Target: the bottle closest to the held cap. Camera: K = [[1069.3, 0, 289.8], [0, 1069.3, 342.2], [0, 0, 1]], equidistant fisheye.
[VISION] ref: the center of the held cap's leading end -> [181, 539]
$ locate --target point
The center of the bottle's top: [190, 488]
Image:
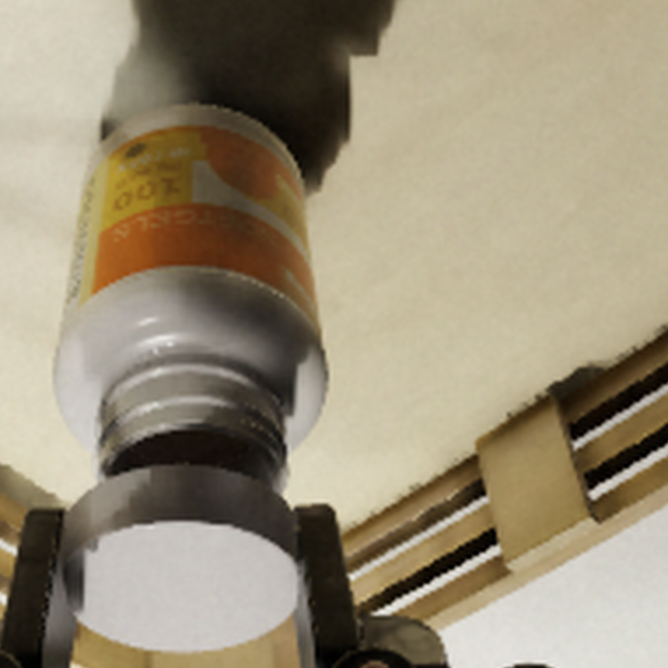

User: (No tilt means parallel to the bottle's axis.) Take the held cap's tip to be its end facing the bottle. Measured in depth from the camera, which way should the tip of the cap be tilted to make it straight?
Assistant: Away from the camera
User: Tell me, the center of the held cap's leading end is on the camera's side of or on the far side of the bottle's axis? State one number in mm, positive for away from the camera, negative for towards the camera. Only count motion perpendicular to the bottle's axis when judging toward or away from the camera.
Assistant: -8
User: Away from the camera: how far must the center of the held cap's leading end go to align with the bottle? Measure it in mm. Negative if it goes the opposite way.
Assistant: 8
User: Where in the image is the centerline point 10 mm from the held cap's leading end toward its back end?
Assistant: [181, 588]
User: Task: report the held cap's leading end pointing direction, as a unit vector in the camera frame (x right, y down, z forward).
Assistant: [-0.07, -0.70, 0.71]
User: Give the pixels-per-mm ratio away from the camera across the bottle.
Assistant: 3.5
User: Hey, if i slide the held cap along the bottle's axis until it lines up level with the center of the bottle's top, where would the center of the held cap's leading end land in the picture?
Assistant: [181, 459]
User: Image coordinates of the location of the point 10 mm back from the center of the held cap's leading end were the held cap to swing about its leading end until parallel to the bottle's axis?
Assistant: [181, 587]
